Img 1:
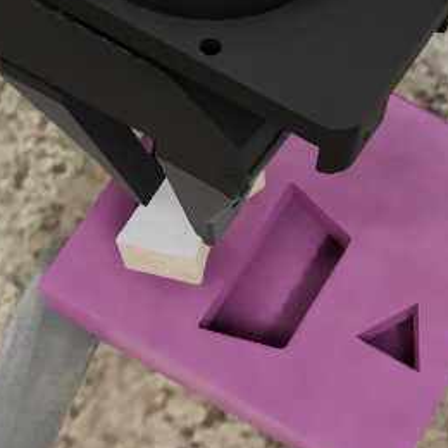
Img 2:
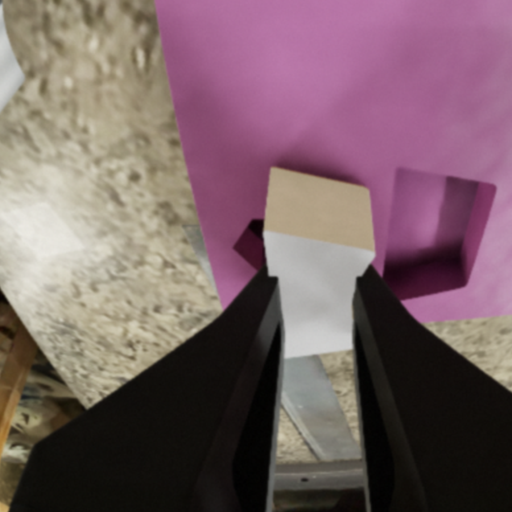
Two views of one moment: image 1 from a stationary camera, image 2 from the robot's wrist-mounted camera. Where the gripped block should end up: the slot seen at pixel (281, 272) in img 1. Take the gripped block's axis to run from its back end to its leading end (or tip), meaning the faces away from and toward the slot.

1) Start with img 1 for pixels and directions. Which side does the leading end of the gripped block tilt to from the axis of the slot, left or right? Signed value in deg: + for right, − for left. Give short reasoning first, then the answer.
Leading end at (202, 216)
10 mm back along its center line: (199, 200)
If it were straight, that would be at (199, 201)
The difference has a component of 0.3 px left
At about 3.66 px/mm, that's 0.3 / 3.66 = 0.1 mm
Its back end leans asin(0.1 / 10) = 1° that way, so its leading end points right
So: 1
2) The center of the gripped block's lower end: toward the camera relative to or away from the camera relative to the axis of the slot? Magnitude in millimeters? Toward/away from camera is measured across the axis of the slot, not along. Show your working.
Img 1: leading end at (202, 216), slot at (281, 272)
Img 2: leading end at (321, 243), slot at (434, 244)
Let g be the gap along the axis, d the offset away from img 1's camera, and s the offset to the right in img 1
s ≈ -21.3 mm
In img 1 it looks 15.4 mm out along the axis: 0.37 g + 0.92 d + 0.08 s = 15.4
In img 2 it looks -5.8 mm out along the axis: 0.78 g - 0.59 d - 0.2 s = -5.8
Solving: g = 0.9 mm, d = 18.2 mm
So: Away, 18.2 mm
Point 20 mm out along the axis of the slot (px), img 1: (282, 244)
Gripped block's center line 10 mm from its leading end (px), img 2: (321, 277)
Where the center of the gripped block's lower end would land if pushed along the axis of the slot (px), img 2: (321, 240)
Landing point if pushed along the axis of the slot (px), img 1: (202, 218)
